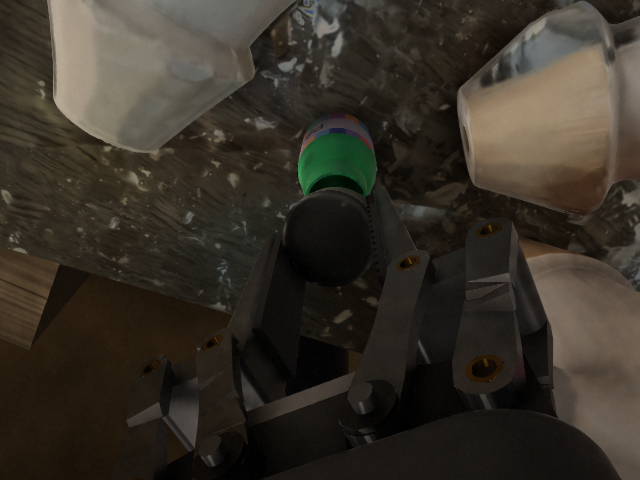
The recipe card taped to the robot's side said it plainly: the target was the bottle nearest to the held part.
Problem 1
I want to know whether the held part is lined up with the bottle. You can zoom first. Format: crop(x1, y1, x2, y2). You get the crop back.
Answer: crop(260, 130, 450, 320)
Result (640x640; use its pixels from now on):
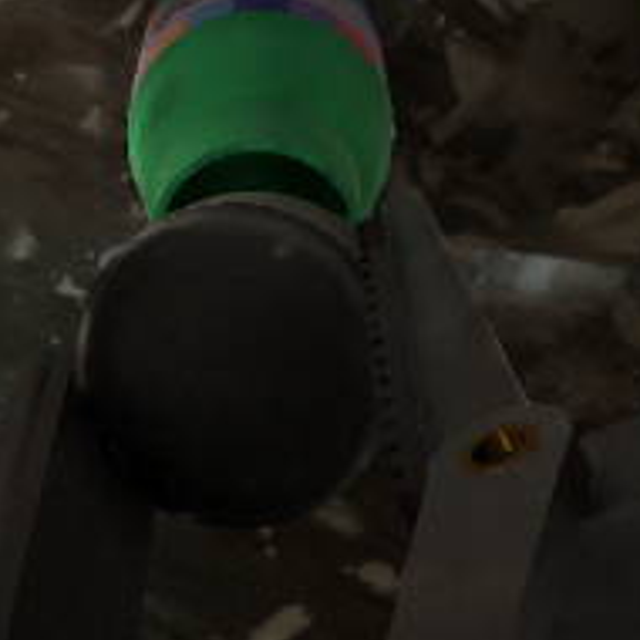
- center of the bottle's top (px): (257, 243)
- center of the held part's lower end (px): (255, 347)
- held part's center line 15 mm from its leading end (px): (234, 367)
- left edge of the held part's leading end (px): (104, 340)
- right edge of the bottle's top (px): (366, 246)
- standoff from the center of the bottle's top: 29.7 mm
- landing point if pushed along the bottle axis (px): (257, 243)
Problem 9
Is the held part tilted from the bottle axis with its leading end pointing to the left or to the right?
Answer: right
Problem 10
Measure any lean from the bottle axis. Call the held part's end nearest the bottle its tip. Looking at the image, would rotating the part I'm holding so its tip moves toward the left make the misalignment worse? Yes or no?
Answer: No
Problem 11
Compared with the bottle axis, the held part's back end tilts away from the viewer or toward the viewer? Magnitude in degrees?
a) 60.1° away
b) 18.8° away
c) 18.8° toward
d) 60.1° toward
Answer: c
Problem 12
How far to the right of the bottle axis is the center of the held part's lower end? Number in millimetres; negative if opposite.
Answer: +0.1
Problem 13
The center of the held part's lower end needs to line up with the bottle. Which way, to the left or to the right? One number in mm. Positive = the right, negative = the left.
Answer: -0.1
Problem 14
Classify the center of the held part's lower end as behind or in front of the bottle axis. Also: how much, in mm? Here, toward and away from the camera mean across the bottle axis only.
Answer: in front, 0.1 mm
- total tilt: 20.6°
